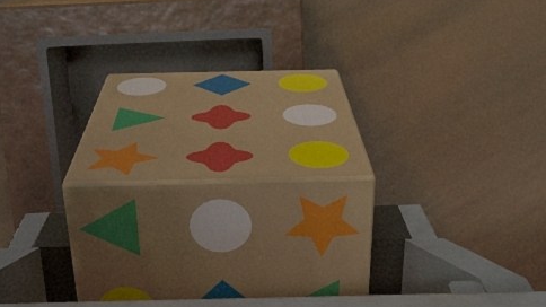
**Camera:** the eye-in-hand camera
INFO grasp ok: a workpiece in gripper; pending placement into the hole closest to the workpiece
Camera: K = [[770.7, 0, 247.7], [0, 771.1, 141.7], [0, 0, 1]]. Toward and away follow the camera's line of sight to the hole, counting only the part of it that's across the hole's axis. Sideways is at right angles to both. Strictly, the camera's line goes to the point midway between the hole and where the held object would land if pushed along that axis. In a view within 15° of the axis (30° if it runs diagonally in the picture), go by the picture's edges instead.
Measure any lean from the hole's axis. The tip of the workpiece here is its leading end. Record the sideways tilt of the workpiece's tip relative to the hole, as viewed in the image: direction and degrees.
Left, 6.4°

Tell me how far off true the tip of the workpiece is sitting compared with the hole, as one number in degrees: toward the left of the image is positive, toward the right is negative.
6.4°

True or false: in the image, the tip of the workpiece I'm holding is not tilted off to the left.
False

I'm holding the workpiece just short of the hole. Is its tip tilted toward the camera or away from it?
Toward the camera.

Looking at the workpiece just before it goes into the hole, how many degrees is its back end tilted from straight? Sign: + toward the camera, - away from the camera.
-9.0°

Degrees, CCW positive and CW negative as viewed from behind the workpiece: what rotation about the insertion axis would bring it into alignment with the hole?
1.9°

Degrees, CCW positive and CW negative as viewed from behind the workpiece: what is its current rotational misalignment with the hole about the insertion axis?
-1.9°

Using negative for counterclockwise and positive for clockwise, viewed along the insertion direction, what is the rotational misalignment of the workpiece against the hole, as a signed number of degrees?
+1.9°

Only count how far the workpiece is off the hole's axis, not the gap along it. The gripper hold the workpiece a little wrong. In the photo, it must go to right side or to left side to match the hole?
Left side

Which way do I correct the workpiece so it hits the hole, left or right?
left
